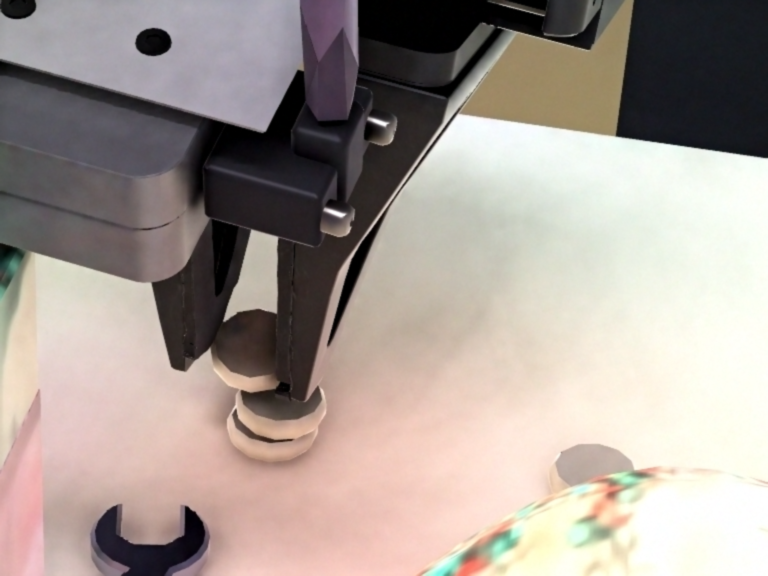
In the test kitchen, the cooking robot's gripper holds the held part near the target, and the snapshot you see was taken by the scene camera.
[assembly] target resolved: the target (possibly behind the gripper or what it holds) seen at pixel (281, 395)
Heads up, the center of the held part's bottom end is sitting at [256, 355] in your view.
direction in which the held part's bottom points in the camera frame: [0.02, 0.54, 0.84]
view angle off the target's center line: 52°
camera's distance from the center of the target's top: 47.5 cm
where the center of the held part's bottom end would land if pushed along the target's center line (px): [255, 379]
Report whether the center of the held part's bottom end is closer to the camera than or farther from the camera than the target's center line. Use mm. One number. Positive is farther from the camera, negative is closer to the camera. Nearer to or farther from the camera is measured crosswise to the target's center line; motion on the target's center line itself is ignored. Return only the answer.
4.3
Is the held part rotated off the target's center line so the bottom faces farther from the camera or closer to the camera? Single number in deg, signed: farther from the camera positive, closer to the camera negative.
22
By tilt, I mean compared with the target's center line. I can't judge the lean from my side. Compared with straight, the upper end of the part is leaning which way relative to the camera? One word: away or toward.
toward
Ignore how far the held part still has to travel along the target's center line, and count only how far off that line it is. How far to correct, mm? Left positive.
-4.8 mm
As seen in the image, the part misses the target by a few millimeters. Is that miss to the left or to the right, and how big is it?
To the left, 4.8 mm
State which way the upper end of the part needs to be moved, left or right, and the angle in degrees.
Right, 4 degrees
